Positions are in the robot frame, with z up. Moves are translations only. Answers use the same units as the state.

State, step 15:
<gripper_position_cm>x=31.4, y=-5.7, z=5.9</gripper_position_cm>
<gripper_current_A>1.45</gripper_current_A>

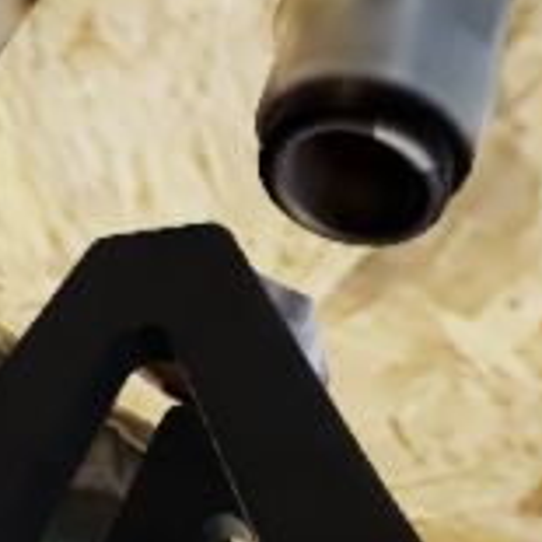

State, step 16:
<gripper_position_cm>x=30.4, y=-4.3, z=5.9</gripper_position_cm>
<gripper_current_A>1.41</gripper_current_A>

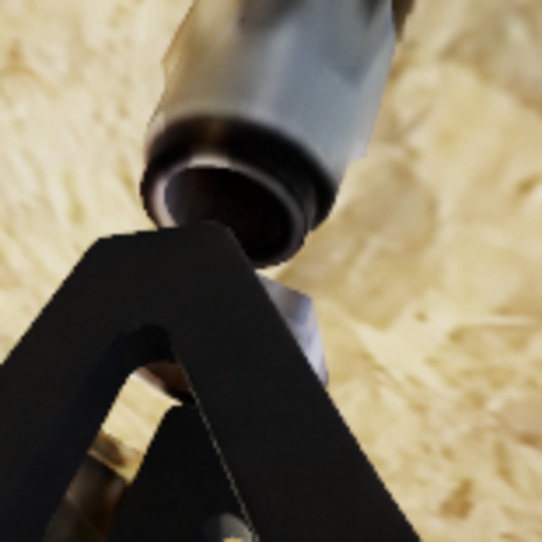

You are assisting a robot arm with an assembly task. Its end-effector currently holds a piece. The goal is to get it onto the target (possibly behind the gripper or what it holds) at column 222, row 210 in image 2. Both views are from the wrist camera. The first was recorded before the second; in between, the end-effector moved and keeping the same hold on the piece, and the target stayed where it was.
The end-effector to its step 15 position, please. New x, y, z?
x=31.4, y=-5.7, z=5.9
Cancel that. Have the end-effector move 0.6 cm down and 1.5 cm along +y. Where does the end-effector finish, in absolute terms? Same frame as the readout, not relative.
x=30.4, y=-2.8, z=5.3
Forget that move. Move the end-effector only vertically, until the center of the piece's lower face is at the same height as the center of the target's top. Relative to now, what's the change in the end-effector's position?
x=0.0, y=0.0, z=-1.4
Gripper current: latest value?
1.41 A
